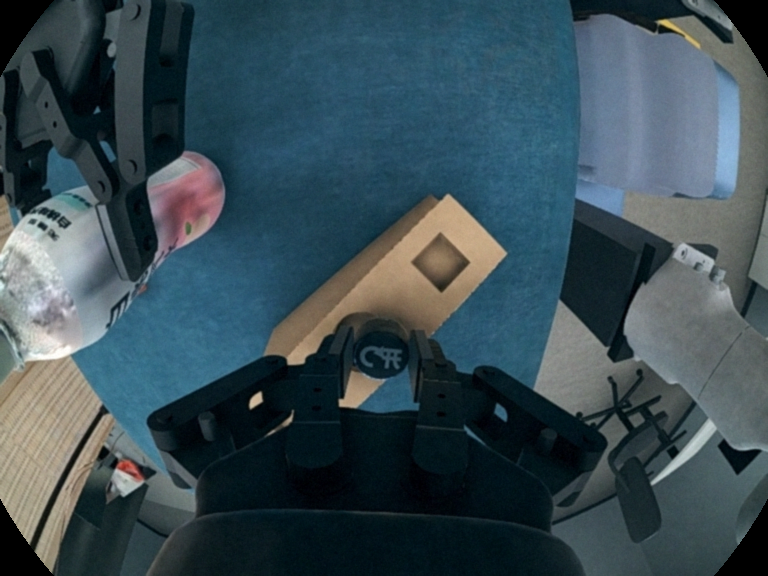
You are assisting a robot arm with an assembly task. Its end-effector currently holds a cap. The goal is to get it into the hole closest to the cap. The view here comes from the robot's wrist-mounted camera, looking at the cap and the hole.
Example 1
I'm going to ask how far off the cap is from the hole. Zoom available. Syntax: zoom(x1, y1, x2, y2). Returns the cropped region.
zoom(290, 260, 450, 420)
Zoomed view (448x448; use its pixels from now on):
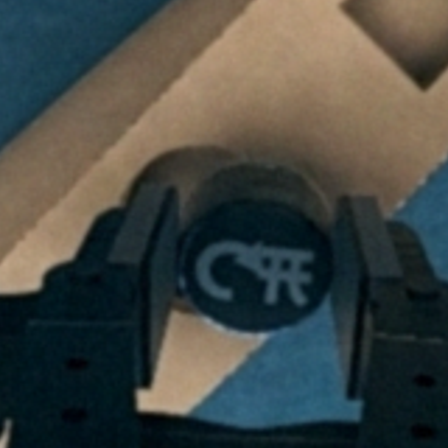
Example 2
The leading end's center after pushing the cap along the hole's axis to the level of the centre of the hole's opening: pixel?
[256, 223]
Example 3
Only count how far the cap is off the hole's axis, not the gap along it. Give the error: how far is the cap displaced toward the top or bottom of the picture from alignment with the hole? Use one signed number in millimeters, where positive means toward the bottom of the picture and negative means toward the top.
-1.8 mm
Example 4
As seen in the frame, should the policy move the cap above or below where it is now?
Below
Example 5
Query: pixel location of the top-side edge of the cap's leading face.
[255, 157]
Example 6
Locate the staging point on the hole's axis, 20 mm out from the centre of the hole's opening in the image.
[193, 249]
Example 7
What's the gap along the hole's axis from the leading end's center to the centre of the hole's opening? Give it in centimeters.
Can't tell exactly when looking along the axis: probably 0.00 to 1.60 cm. A look from the side would settle it.
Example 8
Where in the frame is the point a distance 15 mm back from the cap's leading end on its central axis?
[254, 263]
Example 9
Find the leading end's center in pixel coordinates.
[255, 227]
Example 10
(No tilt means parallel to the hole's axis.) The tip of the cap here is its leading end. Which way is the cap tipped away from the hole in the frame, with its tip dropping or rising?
rising
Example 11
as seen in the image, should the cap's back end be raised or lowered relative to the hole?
it should be raised.
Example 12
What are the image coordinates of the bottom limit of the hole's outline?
[202, 315]
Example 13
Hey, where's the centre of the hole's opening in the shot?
[201, 231]
